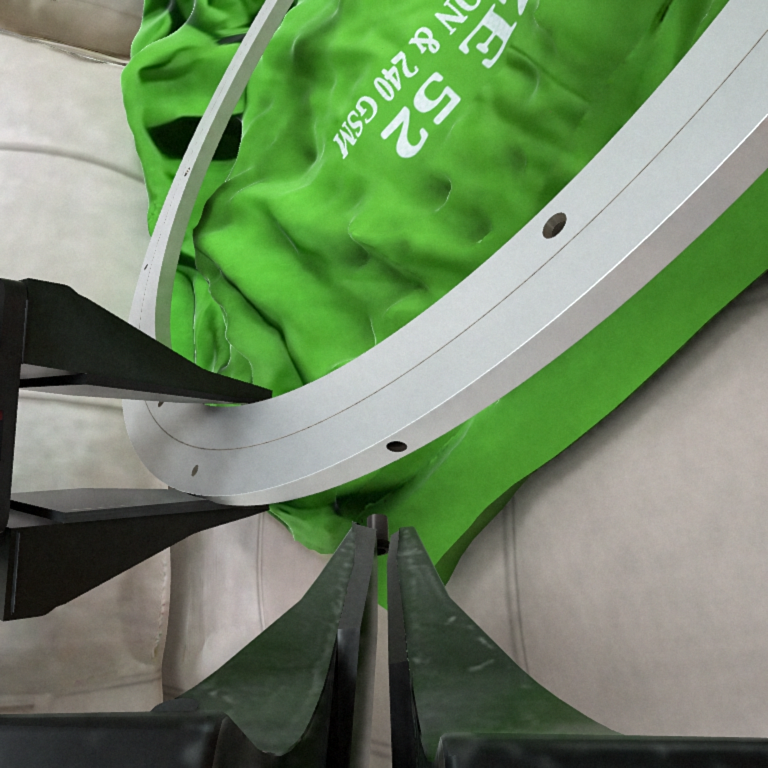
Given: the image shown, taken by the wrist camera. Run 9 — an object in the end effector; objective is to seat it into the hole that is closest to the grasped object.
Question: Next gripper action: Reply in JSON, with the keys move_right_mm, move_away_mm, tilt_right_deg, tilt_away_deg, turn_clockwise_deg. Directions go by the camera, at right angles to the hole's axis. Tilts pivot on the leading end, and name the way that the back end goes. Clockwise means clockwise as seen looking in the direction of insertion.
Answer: {"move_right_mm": 3.3, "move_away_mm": -1.7, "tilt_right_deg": -5, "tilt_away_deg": 0, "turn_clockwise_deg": 0}
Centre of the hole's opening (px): [396, 446]
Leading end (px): [377, 518]
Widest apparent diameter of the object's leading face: 21 px
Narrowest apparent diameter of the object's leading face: 9 px
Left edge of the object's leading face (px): [366, 518]
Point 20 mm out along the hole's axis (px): [393, 534]
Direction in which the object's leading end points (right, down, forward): [-0.04, -0.81, 0.59]
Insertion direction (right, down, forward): [0.04, -0.81, 0.59]
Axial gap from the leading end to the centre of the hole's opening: 16.0 mm
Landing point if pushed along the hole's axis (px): [380, 450]
